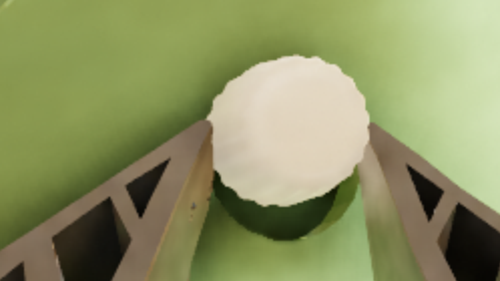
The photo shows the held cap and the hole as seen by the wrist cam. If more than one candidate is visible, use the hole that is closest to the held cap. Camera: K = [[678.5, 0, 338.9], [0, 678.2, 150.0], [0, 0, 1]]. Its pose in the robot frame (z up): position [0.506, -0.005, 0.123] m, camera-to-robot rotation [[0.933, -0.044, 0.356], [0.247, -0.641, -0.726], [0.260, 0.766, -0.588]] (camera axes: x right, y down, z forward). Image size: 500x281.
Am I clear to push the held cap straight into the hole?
No. Swing the held cap's rear end 6 degrees toward the top of the picture, pivoting on its leading end. Move the held cap 2 mm right and 3 mm toward the bottom of the picture. Then slide it straight in.

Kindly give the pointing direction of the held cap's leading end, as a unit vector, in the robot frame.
[0.05, -0.81, -0.58]

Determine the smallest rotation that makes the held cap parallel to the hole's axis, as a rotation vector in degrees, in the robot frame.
[-6, 0, 0]

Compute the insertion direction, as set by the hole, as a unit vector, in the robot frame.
[0.04, -0.87, -0.49]
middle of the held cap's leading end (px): (276, 136)
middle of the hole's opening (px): (287, 161)
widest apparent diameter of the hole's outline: 157 px
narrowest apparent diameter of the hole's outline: 149 px
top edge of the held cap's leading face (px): (279, 66)
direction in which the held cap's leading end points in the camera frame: [-0.31, 0.07, 0.95]
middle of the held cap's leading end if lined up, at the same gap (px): (289, 159)
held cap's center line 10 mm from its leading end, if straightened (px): (298, 114)
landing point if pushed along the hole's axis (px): (273, 138)
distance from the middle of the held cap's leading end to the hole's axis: 3 mm
